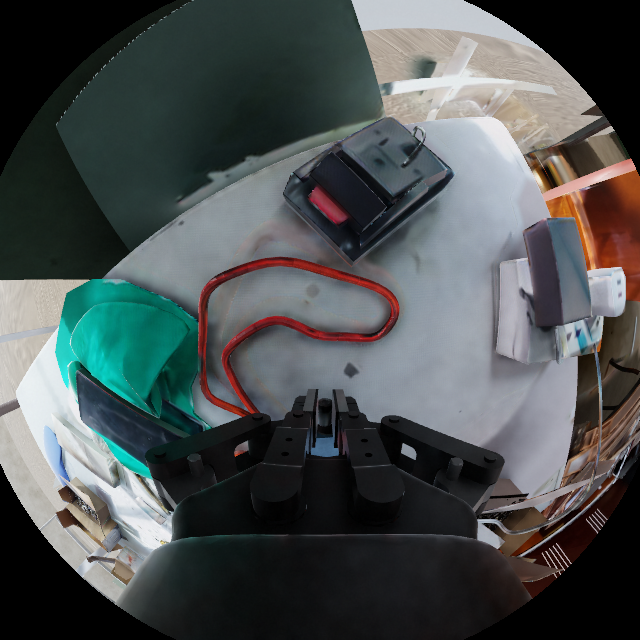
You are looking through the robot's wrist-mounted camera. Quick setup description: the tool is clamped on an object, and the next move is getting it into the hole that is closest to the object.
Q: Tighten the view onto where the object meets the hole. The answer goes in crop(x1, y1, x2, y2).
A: crop(270, 360, 370, 460)
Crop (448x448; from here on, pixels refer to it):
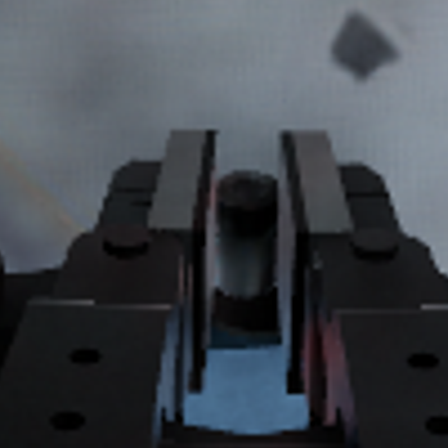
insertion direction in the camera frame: [-0.02, 0.99, 0.11]

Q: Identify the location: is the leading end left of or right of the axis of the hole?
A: left

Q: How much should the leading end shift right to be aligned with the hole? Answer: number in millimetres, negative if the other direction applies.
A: 2

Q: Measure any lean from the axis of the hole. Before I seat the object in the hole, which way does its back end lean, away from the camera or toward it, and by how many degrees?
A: Toward the camera, by 6.9 degrees.
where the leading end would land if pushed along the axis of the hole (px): (244, 298)
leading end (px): (244, 283)
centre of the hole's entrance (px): (257, 306)
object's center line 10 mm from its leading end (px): (246, 229)
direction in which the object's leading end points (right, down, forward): [-0.02, 0.97, 0.23]

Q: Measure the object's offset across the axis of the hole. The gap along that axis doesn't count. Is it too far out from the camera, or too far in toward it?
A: Too far out from the camera, 2 mm.

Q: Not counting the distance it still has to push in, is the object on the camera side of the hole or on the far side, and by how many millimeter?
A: On the far side, 2 mm.
